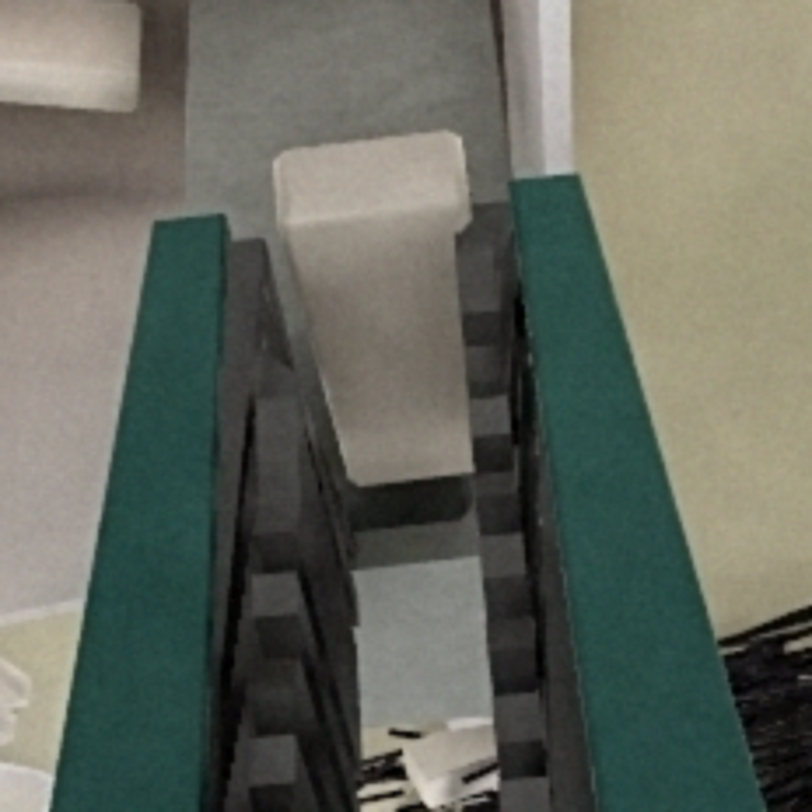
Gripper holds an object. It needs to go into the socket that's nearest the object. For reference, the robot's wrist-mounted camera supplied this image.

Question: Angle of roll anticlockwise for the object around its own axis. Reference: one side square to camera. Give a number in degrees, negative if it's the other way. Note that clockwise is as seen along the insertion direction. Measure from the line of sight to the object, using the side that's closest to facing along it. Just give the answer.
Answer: -4

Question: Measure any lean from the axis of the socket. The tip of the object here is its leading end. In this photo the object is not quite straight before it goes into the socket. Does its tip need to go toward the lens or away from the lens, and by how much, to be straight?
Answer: Toward the lens, 5°

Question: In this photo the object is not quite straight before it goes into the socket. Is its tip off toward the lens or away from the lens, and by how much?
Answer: Away from the lens, 5°

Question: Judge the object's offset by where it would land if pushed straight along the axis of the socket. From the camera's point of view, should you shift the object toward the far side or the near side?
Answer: The near side

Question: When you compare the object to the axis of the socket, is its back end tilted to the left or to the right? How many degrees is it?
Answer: Right, 1 deg

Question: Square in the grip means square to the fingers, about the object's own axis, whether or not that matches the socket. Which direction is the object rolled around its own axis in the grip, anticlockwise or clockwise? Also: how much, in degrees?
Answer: Anticlockwise, 1 deg

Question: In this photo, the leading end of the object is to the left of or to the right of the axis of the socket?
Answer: Right
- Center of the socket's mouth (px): (388, 486)
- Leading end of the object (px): (419, 448)
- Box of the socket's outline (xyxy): [305, 436, 473, 537]
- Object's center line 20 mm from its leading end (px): (392, 297)
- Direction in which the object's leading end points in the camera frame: [0.05, 0.45, 0.89]
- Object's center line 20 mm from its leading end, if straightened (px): (382, 274)
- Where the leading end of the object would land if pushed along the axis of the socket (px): (421, 456)
